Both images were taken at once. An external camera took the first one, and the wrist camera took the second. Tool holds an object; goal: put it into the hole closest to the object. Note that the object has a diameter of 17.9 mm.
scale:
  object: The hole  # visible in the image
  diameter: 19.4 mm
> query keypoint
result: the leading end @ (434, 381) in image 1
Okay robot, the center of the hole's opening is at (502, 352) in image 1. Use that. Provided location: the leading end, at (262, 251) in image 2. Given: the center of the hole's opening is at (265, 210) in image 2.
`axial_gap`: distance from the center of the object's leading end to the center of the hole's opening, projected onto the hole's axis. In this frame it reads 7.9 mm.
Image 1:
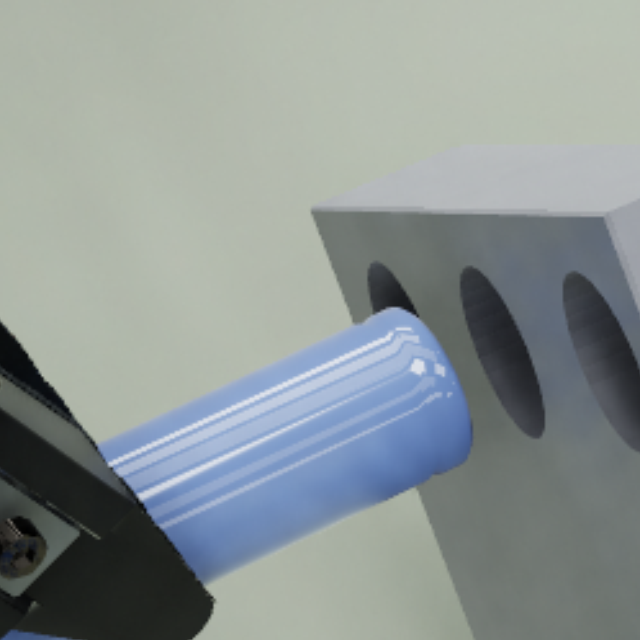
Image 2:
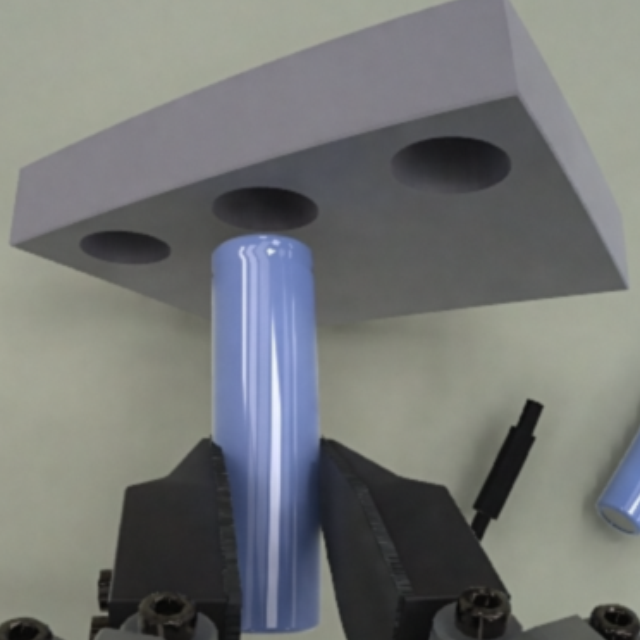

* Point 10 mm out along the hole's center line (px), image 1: (417, 388)
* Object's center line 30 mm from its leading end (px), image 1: (182, 500)
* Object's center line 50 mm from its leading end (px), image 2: (266, 538)
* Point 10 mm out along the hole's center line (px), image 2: (263, 262)
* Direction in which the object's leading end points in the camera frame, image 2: [0.01, -0.99, 0.15]
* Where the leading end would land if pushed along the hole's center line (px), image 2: (263, 211)
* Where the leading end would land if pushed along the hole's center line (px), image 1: (501, 353)
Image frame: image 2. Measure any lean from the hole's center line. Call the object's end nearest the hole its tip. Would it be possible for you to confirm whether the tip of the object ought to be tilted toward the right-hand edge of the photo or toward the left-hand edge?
It ought to be tilted toward the right-hand edge.
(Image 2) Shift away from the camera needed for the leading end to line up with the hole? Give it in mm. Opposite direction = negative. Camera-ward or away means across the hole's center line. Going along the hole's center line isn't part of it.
0
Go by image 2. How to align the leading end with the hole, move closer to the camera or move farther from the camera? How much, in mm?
0 mm
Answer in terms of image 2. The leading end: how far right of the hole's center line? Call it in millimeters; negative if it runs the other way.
0
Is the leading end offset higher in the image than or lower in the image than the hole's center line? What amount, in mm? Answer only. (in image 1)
0 mm
